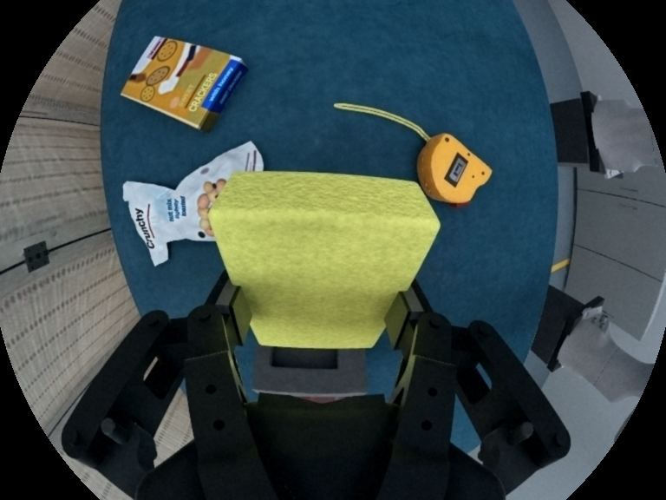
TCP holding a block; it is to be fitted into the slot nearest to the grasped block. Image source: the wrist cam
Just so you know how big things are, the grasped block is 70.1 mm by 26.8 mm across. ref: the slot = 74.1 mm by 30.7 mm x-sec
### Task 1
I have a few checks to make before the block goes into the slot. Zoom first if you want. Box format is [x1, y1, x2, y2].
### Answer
[130, 100, 470, 440]
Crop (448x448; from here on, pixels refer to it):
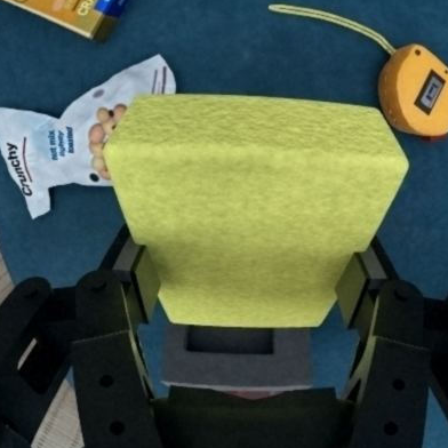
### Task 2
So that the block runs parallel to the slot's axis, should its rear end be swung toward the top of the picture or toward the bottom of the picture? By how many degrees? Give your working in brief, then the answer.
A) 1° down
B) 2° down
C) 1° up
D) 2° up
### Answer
Leading end at (245, 302)
50 mm back along its center line: (250, 241)
If it were straight, that would be at (250, 246)
The difference has a component of 5.0 px toward the top of the picture
At about 2.46 px/mm, that's 5.0 / 2.46 = 2.0 mm
Its rear end leans asin(2.0 / 50) = 2° that way, so its leading end points toward the bottom of the picture
So: B
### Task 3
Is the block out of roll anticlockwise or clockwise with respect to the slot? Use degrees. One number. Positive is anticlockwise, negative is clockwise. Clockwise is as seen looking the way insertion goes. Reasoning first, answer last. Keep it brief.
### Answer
Across its leading end, its midline runs from (173, 298) to (317, 302)
Matched to the slot, that would run from (173, 298) to (317, 302)
So it's rolled about 0°
So: 0
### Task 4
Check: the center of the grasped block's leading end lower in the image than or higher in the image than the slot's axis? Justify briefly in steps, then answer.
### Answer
Leading end at (245, 302), slot at (229, 335)
Gap along the axis ≈ 112.8 mm
Pushed straight in, it lands at (241, 354)
Its miss has a component of 18.1 px toward the bottom of the picture
Scale that way ≈ 1.16 px/mm
Offset = 18.1 / 1.16 = 15.6 mm
So: lower
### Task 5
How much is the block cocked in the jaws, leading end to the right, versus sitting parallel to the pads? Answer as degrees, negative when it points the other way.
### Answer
0
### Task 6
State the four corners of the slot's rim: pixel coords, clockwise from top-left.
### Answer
(186, 316), (274, 319), (275, 354), (183, 350)
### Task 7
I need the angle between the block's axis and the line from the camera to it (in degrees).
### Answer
25°
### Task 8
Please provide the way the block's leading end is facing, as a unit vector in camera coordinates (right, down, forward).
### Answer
[-0.09, 0.69, 0.71]
